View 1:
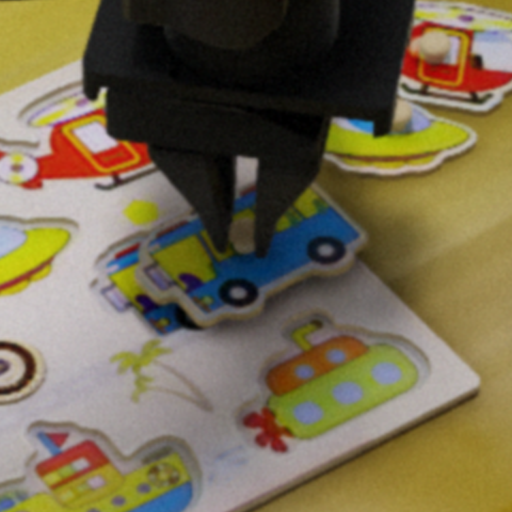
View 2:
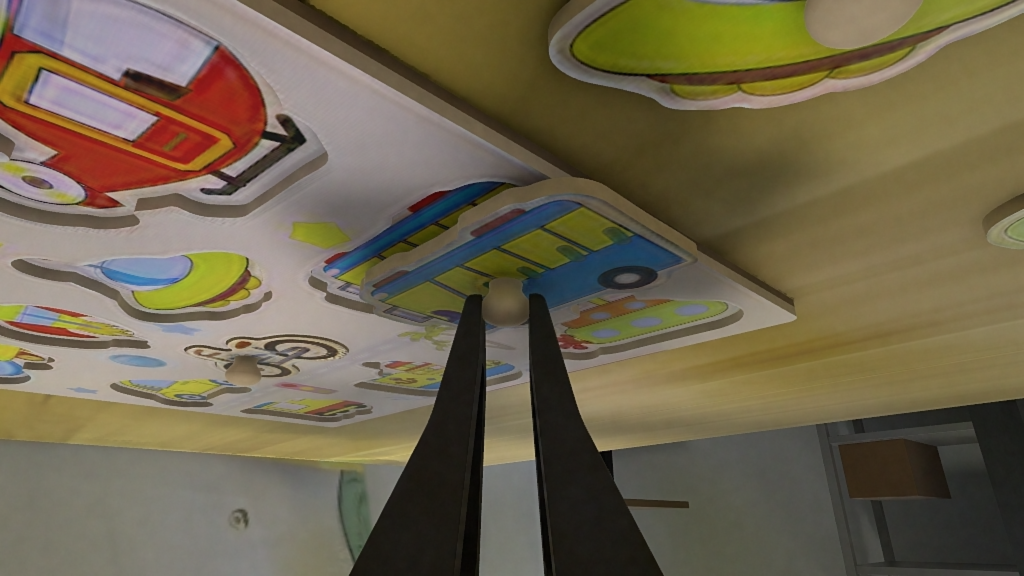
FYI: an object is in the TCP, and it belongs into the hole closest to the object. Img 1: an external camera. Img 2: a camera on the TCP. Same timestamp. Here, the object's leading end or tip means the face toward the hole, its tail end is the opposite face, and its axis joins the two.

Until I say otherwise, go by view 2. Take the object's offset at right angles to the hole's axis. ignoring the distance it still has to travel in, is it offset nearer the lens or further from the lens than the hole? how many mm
nearer the lens, 6 mm
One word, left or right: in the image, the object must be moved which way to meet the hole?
left
